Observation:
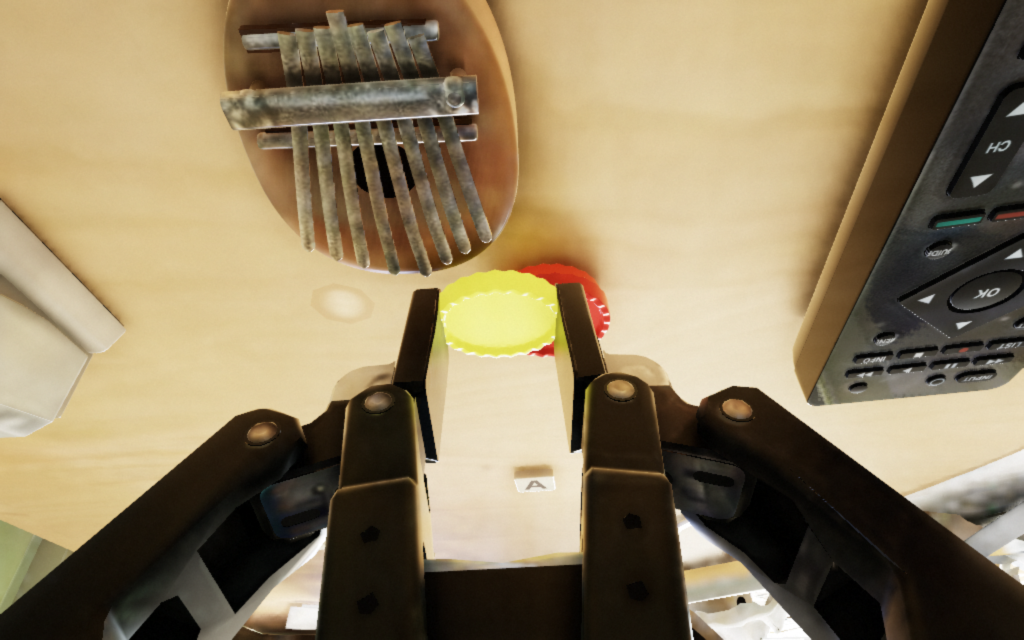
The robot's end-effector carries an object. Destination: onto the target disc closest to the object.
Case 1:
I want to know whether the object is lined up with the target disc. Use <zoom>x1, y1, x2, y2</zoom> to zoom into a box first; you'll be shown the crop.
<zoom>320, 60, 740, 480</zoom>
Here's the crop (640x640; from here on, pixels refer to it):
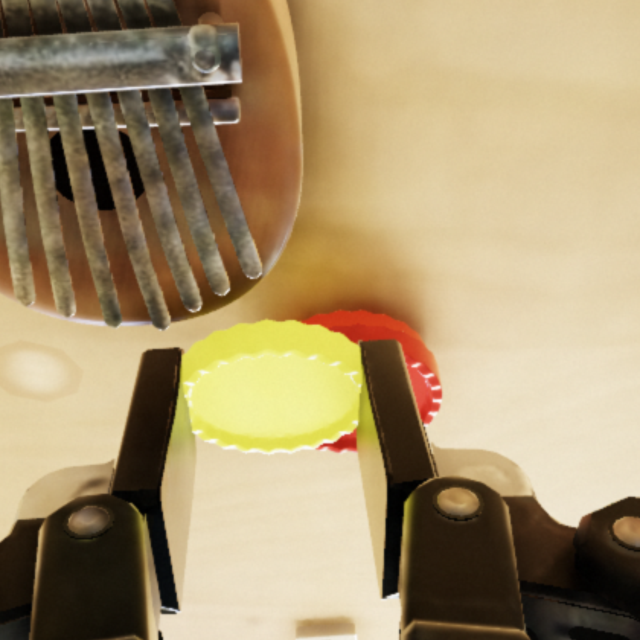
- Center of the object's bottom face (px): [273, 376]
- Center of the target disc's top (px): [354, 405]
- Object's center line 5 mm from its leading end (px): [273, 402]
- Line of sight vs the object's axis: 57°
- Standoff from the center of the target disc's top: 0.005 m
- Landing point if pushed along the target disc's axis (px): [272, 352]
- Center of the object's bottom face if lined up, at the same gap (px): [356, 428]

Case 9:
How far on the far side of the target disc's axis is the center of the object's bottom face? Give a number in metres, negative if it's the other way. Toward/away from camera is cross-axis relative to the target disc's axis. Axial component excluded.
-0.016

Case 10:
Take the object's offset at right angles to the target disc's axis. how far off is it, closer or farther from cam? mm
closer, 16 mm

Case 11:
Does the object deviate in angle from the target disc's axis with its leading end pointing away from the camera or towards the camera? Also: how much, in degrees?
Towards, 6°

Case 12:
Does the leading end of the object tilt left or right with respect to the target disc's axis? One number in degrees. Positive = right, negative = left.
-1
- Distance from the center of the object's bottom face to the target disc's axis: 0.021 m
